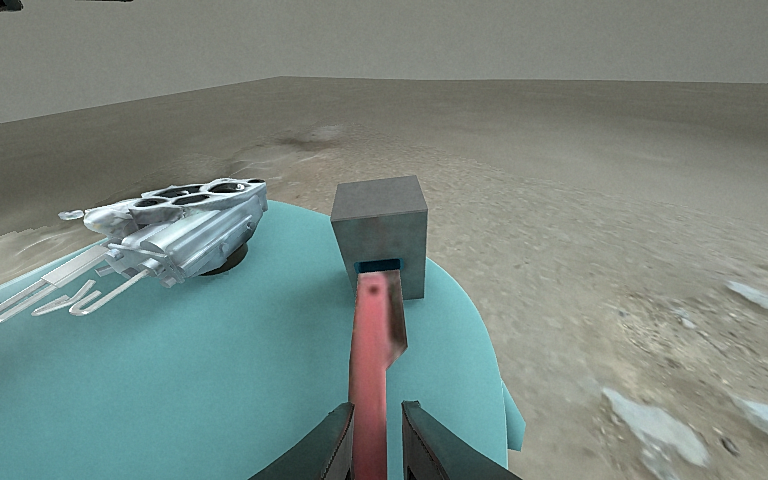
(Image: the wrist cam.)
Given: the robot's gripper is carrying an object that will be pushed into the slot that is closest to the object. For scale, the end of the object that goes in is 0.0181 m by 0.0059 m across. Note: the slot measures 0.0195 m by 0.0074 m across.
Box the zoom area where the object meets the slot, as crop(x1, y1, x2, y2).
crop(290, 220, 530, 460)
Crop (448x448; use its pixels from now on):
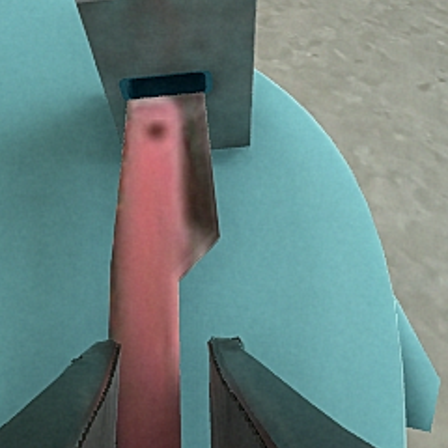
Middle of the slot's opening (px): (166, 86)
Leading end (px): (166, 98)
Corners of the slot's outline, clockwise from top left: (123, 79), (205, 71), (207, 91), (129, 99)
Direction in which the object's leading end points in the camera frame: [-0.04, -0.75, 0.66]
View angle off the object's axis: 57.1°
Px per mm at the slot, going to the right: 4.1
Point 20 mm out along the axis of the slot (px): (169, 159)
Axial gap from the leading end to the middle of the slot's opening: 5.3 mm
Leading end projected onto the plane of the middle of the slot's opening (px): (165, 81)
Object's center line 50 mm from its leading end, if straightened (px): (177, 374)
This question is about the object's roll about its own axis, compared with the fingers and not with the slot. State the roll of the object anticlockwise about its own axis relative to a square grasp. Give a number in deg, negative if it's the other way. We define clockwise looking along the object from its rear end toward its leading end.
2.9
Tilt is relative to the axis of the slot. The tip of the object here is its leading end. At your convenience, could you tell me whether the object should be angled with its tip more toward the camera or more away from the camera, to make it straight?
Away
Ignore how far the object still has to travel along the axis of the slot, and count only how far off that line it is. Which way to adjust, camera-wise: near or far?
Far.
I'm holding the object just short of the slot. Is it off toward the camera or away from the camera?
It's off toward the camera.
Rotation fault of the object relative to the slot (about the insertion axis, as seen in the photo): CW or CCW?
CW
